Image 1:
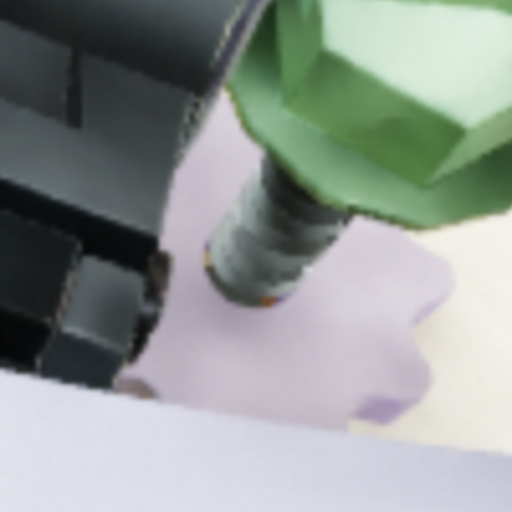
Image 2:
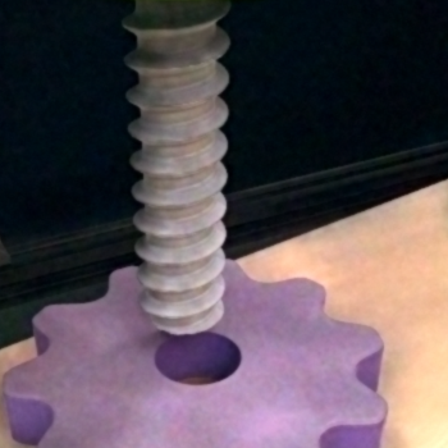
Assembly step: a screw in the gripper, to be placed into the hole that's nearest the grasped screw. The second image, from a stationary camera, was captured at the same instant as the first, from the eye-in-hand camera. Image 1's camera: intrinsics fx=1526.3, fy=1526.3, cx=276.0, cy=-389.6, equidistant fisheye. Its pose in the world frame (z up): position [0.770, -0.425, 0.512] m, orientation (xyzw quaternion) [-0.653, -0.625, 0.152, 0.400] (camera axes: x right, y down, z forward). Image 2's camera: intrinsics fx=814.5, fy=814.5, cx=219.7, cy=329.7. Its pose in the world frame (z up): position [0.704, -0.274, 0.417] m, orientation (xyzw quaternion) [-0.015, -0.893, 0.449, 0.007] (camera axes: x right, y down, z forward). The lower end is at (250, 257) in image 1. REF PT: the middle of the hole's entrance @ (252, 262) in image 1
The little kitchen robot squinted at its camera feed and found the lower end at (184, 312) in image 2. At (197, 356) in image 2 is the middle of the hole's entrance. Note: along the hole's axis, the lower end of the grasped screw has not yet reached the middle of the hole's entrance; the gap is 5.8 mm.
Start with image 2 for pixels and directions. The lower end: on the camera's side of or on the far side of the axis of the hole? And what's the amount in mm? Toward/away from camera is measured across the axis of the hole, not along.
Far side, 2.3 mm
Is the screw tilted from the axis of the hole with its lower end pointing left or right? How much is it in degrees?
Left, 1°
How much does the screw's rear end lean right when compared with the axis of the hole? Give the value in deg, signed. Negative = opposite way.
1
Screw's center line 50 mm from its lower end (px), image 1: (408, 36)
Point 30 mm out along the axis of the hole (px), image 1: (335, 153)
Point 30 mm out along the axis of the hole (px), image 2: (193, 155)
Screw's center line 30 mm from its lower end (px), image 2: (181, 100)
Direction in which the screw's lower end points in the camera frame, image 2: [-0.01, 0.80, 0.60]
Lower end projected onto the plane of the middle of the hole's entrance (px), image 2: (186, 346)
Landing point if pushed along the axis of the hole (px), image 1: (236, 275)
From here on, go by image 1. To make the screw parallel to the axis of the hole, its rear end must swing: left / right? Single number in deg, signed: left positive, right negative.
0
